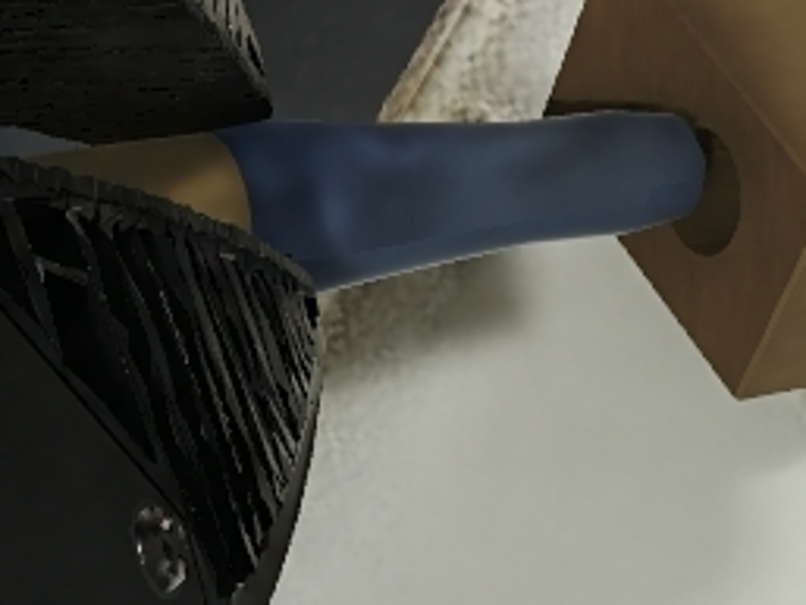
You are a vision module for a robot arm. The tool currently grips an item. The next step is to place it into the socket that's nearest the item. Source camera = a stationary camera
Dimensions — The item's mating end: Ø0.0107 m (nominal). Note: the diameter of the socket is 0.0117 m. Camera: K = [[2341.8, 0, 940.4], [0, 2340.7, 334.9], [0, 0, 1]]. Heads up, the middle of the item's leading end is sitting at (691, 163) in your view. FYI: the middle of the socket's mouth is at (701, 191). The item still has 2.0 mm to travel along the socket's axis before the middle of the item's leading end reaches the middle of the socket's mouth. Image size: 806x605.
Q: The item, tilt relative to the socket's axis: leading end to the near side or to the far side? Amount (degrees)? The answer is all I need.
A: near side, 2.1°
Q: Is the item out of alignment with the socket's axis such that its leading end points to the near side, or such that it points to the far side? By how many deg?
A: near side, 2.1°
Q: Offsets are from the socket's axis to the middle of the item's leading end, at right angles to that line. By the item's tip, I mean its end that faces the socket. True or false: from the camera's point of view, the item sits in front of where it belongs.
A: True
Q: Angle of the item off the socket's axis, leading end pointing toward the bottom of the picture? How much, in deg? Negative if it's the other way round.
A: -0.2
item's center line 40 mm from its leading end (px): (267, 211)
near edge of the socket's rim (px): (740, 187)
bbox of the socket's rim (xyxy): [663, 126, 740, 255]
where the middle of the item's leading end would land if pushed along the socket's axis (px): (709, 161)
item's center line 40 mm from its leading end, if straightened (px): (275, 208)
